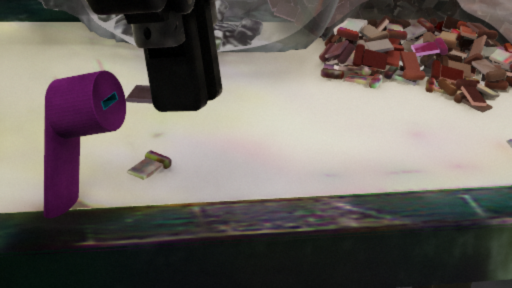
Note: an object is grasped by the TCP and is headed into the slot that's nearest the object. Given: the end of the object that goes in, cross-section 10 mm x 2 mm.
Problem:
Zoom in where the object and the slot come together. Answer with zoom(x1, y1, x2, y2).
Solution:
zoom(80, 40, 180, 140)
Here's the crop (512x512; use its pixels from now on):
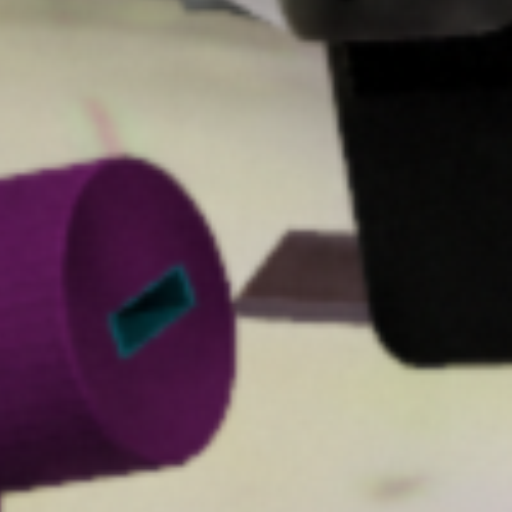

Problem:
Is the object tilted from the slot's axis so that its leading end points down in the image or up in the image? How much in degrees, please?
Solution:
Up, 11.4°

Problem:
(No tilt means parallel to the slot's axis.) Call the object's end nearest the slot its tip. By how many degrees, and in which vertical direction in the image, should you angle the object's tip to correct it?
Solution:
11.4° down

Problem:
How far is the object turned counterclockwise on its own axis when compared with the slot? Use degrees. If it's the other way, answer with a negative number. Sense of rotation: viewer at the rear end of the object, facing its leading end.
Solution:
13.7

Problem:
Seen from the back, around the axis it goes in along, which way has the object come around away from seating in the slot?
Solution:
Counterclockwise

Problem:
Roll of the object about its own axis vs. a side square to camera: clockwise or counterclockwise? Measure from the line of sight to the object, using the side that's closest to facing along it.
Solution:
Counterclockwise

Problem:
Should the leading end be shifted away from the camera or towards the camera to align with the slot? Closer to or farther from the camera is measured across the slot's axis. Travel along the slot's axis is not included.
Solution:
Towards

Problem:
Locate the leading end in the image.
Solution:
[261, 272]

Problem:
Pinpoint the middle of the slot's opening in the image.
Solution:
[152, 310]

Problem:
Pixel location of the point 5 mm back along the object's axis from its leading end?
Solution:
[316, 275]

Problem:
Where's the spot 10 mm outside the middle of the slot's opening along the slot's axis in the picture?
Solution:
[258, 292]

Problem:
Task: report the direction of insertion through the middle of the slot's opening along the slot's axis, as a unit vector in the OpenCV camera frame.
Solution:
[-0.90, 0.13, 0.42]

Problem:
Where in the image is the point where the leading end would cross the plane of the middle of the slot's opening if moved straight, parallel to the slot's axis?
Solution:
[180, 287]
